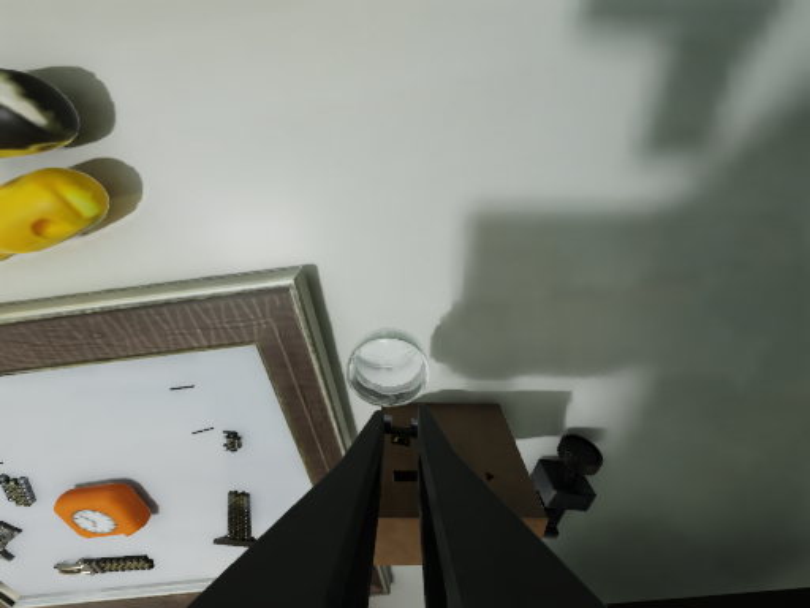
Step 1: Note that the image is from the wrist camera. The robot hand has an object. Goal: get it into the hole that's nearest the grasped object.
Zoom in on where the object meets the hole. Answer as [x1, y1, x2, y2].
[320, 390, 480, 550]
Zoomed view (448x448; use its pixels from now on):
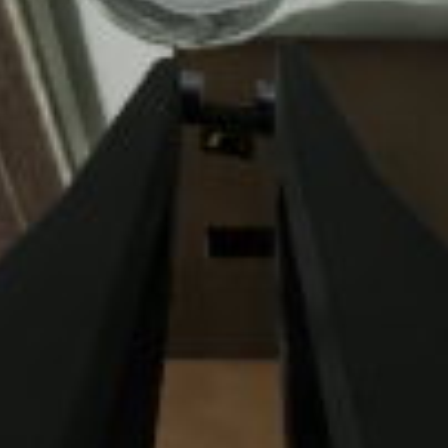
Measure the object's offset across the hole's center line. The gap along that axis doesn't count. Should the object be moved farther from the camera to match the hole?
Yes
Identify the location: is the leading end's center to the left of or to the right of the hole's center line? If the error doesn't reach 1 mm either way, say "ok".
left
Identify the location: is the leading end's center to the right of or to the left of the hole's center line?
left
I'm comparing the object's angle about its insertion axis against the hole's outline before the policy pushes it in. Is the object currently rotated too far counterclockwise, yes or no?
No.
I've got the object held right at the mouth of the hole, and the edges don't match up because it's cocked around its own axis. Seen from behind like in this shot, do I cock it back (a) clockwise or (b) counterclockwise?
b
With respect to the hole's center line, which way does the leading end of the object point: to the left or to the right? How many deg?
right, 0.4°
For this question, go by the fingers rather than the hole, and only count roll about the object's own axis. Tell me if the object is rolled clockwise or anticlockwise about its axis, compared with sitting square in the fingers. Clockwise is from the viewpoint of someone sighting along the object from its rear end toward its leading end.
clockwise
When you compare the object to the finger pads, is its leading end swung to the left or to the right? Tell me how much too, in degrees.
right, 0.2°
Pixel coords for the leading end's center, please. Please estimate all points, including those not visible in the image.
x=227, y=153
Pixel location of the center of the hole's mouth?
x=260, y=242
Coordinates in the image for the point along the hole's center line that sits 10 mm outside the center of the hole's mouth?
x=262, y=193
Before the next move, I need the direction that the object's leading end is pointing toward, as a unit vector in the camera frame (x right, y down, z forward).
[-0.01, 0.92, 0.40]
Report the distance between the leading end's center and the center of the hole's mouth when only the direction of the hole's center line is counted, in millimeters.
19.6 mm
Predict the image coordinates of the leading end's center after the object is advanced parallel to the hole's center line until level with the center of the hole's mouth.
x=226, y=253
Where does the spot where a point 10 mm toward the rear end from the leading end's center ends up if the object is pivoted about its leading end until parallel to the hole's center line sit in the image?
x=228, y=96
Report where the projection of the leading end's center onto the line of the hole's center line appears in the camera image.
x=264, y=143
